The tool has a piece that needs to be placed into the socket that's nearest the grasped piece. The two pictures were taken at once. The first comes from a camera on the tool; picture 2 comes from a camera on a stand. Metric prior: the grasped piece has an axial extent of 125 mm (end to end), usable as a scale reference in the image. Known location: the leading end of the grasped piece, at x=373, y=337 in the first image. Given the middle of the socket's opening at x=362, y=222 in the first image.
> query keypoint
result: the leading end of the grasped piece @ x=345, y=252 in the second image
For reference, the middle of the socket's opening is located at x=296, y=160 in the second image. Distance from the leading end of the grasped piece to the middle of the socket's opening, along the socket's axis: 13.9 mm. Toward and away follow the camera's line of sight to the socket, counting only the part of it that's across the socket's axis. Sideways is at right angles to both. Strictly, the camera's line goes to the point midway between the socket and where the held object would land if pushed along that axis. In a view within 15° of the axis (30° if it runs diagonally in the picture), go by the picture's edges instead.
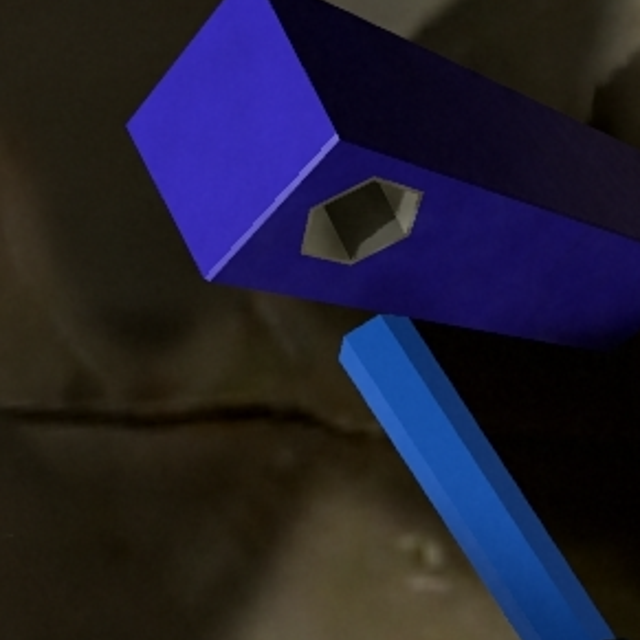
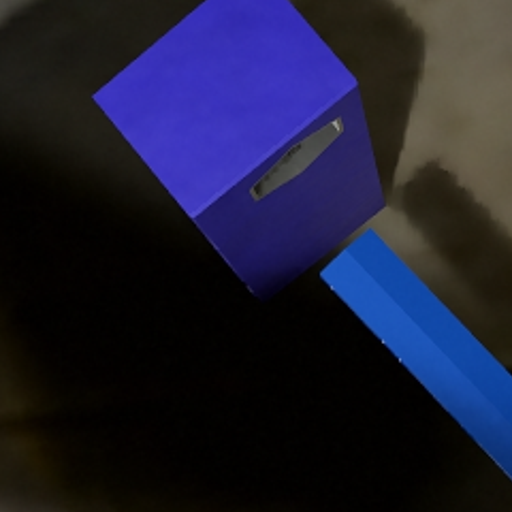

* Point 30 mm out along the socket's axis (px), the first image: x=477, y=448
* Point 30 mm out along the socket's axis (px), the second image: x=448, y=340
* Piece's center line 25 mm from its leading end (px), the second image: x=485, y=401
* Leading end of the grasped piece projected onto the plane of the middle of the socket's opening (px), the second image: x=275, y=168
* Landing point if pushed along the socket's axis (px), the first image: x=318, y=231
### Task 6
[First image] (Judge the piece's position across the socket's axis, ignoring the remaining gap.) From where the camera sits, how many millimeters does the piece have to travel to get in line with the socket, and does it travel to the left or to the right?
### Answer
4.9 mm, to the right
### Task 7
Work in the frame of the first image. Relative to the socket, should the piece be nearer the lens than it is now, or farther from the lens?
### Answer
Farther
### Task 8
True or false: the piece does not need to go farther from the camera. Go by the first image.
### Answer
False
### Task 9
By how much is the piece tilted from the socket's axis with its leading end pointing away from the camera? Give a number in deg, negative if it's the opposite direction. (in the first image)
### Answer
-1.5
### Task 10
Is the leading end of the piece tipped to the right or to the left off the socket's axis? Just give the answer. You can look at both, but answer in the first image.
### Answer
Left
